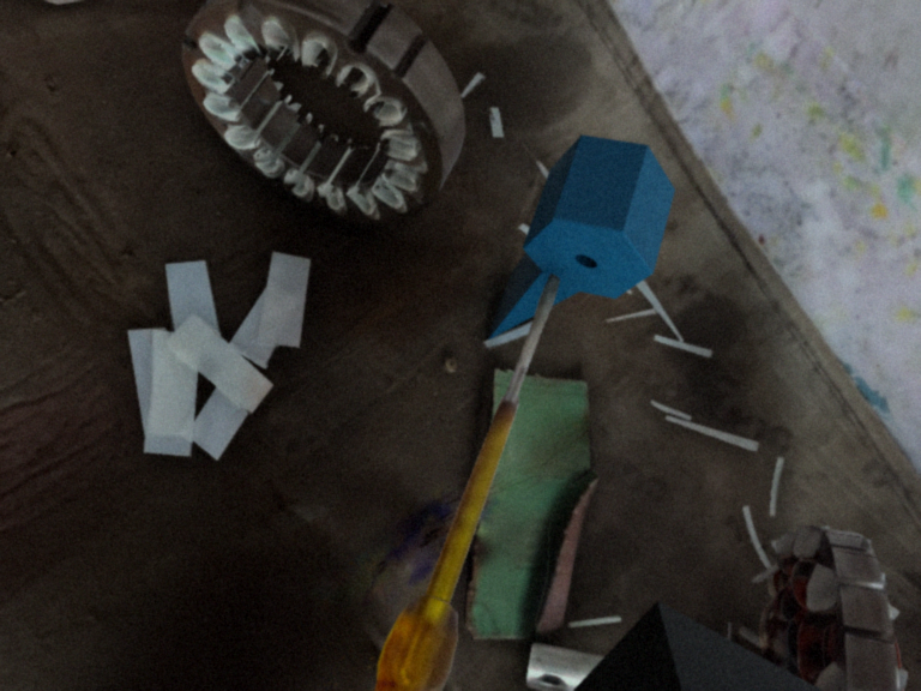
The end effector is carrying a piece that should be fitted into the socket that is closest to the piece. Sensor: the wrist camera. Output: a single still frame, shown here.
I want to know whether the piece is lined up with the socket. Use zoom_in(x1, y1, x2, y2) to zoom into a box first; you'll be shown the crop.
zoom_in(500, 240, 620, 360)
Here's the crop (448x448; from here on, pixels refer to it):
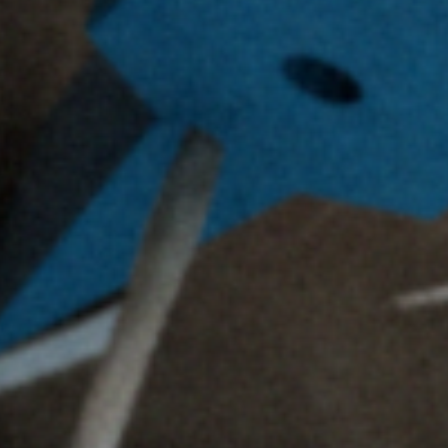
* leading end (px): (207, 134)
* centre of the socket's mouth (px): (321, 80)
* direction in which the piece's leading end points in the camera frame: [0.34, -0.79, 0.51]
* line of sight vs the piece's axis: 51.9 degrees
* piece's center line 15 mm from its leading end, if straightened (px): (161, 277)
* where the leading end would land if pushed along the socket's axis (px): (216, 108)
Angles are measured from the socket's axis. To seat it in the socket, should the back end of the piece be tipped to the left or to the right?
right
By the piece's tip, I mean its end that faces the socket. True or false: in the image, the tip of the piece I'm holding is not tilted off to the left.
True
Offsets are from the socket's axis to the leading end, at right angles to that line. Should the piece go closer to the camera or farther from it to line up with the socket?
Closer
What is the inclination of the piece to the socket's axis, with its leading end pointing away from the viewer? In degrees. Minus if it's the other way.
5.3
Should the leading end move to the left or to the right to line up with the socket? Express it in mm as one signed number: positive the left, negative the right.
-7.8
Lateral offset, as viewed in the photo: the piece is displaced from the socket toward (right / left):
Left
